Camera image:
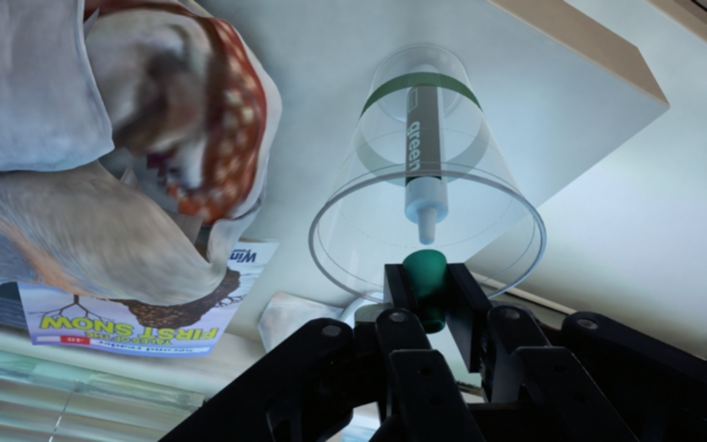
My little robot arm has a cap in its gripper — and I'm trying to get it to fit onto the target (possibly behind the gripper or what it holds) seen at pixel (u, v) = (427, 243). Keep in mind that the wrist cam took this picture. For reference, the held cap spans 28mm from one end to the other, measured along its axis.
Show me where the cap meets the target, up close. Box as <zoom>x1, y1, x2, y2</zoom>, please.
<zoom>360, 230, 490, 360</zoom>
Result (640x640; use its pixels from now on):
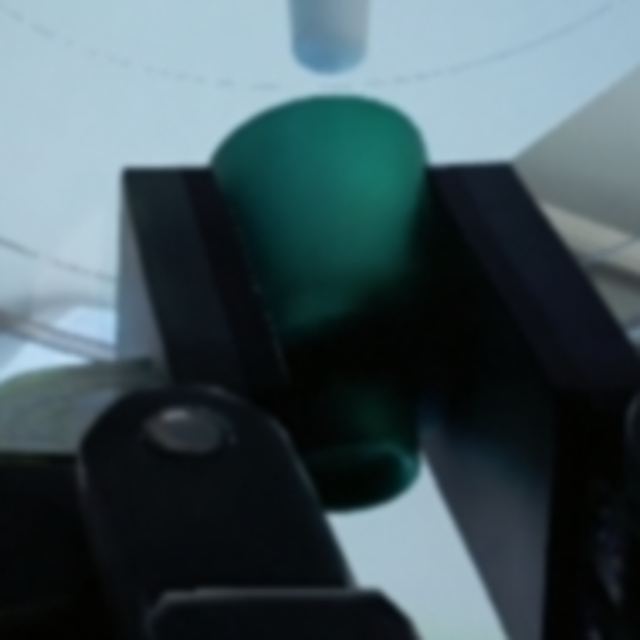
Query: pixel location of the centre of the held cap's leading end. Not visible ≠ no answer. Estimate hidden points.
(312, 162)
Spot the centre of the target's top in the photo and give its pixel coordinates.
(330, 67)
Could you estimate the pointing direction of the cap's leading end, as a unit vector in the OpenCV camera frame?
[0.01, -0.73, 0.69]
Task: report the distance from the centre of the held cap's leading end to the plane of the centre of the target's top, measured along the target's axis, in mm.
8
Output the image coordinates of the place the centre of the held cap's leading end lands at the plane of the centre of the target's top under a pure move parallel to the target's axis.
(310, 74)
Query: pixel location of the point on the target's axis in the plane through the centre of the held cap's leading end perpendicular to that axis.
(333, 155)
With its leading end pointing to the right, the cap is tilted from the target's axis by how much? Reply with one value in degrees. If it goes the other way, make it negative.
-4
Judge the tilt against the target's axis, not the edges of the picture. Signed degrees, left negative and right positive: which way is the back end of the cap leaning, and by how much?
+4°
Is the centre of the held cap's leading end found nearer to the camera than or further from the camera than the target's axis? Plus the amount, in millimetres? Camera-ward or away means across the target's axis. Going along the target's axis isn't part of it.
1 mm further
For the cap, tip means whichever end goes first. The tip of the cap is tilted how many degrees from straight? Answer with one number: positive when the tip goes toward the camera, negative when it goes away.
-4°
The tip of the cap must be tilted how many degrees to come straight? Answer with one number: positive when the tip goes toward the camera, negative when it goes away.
+4°
